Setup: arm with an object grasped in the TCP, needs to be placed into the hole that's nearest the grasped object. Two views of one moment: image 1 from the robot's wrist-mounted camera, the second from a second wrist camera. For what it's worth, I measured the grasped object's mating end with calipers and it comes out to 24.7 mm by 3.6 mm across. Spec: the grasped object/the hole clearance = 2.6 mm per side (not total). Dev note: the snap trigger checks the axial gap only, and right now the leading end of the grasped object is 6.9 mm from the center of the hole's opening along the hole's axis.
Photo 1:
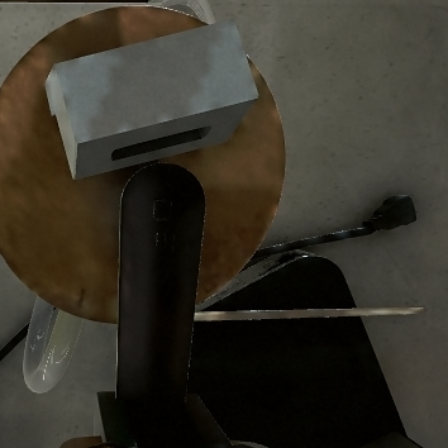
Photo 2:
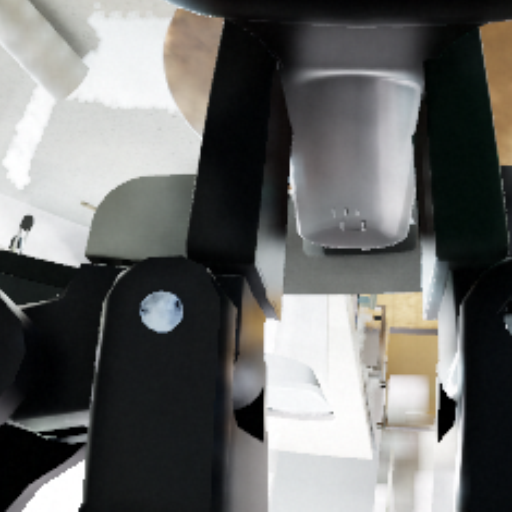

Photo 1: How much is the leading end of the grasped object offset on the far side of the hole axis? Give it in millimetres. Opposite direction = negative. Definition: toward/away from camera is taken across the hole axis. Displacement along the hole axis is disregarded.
-2
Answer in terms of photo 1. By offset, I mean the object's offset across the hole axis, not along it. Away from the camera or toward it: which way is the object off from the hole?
toward
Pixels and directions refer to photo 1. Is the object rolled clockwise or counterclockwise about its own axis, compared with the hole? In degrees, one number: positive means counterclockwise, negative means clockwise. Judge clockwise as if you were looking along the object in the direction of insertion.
-1
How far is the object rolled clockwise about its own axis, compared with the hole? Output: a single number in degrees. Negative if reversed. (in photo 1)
1
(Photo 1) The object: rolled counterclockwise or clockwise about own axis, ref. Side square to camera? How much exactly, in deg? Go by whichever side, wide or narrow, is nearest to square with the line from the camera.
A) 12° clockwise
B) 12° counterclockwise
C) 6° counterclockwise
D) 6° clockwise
A
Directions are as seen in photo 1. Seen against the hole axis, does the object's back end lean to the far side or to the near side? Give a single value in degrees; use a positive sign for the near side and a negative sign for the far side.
-5
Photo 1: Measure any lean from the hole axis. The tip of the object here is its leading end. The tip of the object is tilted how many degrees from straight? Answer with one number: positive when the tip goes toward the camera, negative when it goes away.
+5°
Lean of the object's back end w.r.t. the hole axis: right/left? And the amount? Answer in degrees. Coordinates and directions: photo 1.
20° left
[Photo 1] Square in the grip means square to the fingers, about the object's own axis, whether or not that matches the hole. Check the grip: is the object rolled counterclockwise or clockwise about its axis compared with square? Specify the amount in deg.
1° clockwise
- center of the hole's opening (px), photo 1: (160,143)
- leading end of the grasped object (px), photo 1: (165,163)
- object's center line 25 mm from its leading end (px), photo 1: (159,249)
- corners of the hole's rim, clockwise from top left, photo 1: (112,149), (213,124), (205,137), (109,161)
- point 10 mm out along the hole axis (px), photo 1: (169,175)
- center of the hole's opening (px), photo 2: (358,238)
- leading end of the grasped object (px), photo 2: (352,242)
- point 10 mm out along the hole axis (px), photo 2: (346,235)
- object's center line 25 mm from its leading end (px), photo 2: (353,214)
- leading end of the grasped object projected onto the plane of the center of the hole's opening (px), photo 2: (360,243)
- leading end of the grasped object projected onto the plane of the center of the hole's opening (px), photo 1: (159,141)
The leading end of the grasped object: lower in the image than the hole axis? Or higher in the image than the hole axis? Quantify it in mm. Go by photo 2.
1 mm lower
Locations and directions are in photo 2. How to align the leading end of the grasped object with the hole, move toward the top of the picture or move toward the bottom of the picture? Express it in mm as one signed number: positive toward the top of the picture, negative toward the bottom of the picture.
1
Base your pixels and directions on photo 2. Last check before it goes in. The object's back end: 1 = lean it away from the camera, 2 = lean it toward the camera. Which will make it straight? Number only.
1
